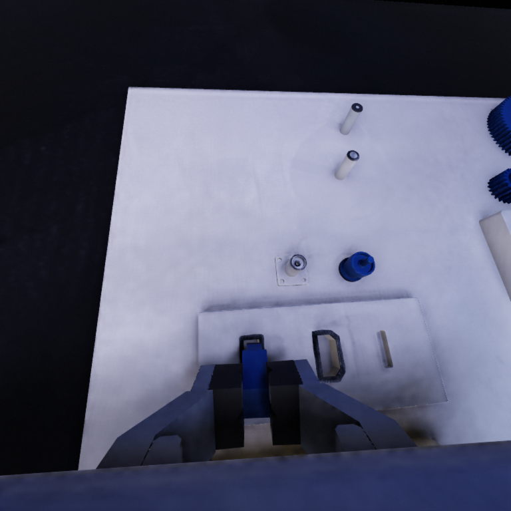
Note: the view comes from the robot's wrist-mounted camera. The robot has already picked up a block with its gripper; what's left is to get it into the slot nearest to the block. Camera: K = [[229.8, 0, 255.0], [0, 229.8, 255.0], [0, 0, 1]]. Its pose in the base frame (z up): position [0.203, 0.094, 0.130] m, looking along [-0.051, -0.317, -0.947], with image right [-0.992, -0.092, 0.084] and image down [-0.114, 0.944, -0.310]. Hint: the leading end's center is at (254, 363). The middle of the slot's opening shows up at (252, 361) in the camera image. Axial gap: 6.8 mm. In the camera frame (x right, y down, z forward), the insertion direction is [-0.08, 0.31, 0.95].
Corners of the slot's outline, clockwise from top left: (243, 340), (259, 338), (262, 384), (245, 386)
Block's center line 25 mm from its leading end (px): (256, 400)
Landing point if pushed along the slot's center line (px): (253, 361)

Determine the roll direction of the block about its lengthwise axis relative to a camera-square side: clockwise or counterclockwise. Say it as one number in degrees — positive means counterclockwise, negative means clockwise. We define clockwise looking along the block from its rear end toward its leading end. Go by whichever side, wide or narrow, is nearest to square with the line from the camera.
-1

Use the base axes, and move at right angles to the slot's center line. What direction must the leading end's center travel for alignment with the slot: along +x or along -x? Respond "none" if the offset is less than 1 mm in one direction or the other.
none

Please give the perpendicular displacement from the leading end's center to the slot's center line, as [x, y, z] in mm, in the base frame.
[0.2, 0.2, 0.0]

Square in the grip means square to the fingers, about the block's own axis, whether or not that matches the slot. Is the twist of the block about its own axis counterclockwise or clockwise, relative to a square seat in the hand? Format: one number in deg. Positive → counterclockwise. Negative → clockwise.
-1

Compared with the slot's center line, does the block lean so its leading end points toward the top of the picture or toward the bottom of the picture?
Up

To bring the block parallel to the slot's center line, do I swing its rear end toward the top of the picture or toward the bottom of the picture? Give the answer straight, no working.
Up

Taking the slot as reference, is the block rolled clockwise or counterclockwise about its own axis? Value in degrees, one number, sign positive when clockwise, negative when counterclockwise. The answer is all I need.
2

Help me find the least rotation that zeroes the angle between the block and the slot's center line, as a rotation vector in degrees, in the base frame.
[20, -1, 0]

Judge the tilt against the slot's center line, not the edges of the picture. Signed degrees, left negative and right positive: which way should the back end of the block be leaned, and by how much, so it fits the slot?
+3°

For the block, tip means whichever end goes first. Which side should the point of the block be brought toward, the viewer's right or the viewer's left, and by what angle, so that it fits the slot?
The viewer's left, 3°
